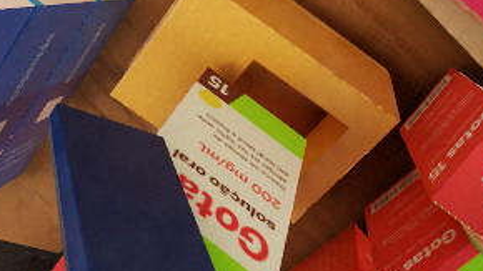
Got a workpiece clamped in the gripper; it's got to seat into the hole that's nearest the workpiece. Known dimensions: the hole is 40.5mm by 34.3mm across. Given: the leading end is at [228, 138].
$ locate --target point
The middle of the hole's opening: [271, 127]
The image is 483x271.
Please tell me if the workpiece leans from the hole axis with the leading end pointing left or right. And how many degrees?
5° right
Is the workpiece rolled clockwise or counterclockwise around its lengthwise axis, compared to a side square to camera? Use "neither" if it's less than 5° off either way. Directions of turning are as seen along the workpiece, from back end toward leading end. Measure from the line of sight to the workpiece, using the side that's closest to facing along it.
clockwise
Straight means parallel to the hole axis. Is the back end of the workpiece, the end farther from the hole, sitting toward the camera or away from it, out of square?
Toward the camera
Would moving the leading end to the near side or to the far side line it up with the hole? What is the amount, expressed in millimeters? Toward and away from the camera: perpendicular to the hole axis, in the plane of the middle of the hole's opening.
2 mm to the far side
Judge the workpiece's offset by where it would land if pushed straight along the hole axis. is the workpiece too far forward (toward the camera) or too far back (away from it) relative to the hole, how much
too far forward, 2 mm
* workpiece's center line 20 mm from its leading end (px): [215, 164]
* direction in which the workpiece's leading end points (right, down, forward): [0.29, -0.25, 0.92]
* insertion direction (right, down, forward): [0.22, -0.37, 0.90]
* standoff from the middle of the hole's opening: 16 mm
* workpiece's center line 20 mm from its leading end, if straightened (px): [219, 172]
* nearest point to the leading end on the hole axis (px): [267, 151]
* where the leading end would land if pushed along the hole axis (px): [233, 115]
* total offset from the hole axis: 14 mm
